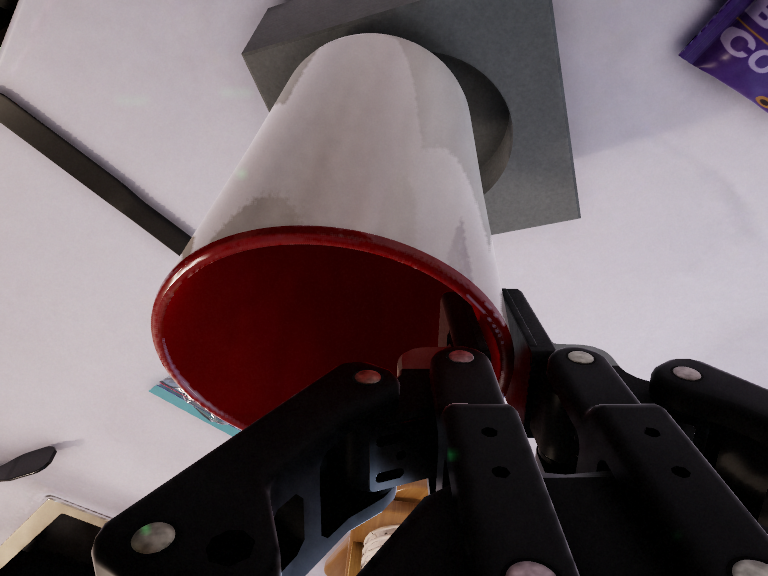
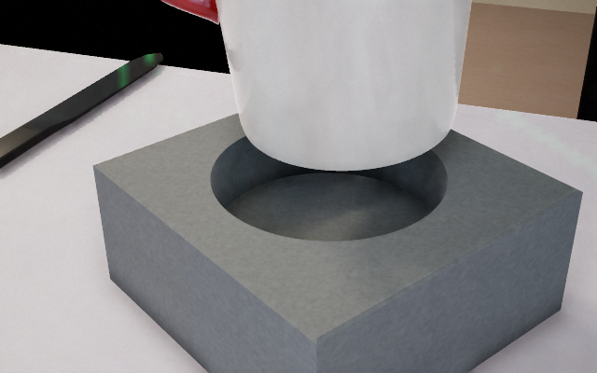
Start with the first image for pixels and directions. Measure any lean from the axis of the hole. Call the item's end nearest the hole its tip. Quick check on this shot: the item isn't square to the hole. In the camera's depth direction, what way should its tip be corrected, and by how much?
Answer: Away from the camera, 3°

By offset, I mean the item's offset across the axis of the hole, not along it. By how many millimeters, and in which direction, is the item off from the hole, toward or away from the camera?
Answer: 11 mm toward the camera

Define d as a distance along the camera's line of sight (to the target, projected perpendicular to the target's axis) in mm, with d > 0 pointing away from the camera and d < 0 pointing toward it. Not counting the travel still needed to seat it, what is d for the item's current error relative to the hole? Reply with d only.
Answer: -11

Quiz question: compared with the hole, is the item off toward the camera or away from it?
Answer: Toward it

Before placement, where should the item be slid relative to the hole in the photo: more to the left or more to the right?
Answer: It should be slid more to the right.

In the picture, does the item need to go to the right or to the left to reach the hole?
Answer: It needs to go to the right.

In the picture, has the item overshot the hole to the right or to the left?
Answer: It has overshot to the left.
